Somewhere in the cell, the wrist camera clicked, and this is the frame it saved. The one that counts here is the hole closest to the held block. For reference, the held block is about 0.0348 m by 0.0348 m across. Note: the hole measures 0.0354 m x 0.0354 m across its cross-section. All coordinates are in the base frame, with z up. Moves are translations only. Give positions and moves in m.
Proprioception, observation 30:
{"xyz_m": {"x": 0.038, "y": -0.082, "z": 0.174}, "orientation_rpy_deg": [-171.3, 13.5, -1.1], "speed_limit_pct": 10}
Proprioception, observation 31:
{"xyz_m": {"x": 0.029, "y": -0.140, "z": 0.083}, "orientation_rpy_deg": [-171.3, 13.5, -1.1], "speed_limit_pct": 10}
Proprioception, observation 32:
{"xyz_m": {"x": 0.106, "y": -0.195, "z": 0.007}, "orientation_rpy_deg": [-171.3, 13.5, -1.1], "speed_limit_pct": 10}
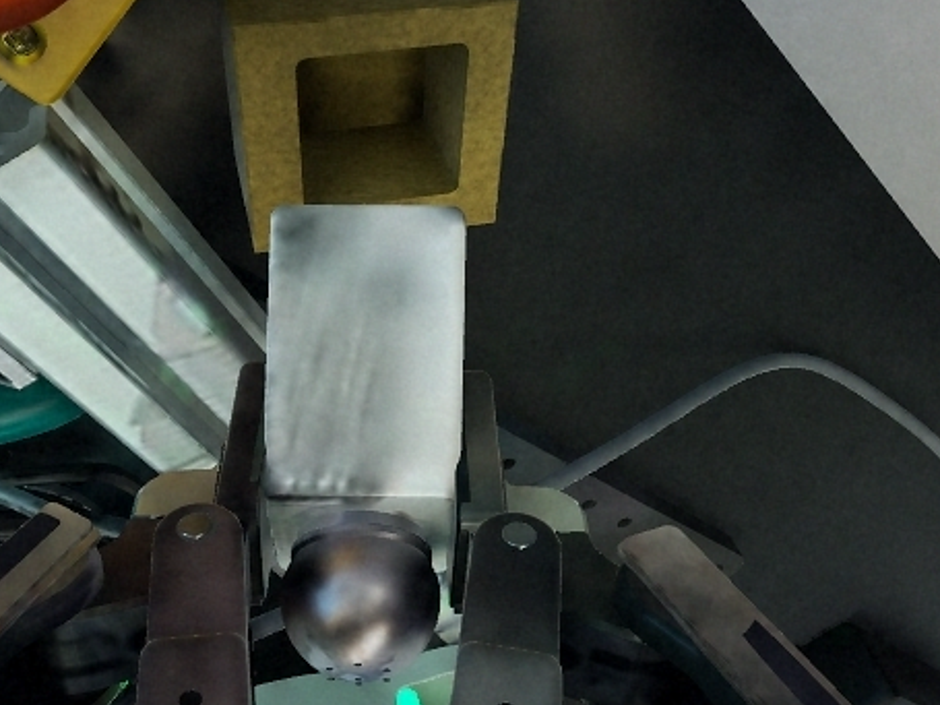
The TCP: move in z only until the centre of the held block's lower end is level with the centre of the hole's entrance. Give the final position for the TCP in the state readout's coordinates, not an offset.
{"x": 0.106, "y": -0.195, "z": -0.026}
